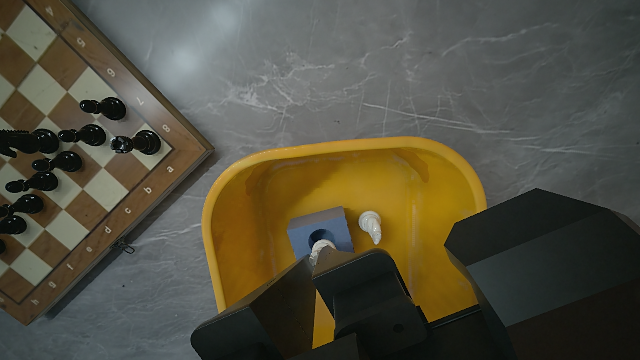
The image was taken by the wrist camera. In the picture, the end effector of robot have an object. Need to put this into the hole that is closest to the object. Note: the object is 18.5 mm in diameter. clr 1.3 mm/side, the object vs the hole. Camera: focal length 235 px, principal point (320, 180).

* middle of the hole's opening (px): (321, 241)
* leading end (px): (324, 251)
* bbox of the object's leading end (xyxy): [312, 239, 336, 264]
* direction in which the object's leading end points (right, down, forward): [0.18, 0.11, 0.98]
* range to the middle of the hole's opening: 18.6 cm
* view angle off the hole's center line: 27°
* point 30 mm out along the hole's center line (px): (322, 263)
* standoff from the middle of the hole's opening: 5 mm
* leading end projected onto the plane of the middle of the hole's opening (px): (324, 248)
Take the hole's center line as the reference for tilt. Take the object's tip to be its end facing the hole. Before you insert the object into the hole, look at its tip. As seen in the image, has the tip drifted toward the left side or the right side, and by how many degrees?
The right side, 10 degrees
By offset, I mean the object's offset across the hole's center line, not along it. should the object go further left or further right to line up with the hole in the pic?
further left
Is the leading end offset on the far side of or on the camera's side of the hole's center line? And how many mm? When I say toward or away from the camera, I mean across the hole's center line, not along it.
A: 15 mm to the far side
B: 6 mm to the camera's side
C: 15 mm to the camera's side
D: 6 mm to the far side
D
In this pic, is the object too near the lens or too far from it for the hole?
Too far
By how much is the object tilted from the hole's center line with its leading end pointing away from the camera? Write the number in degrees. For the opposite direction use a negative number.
19
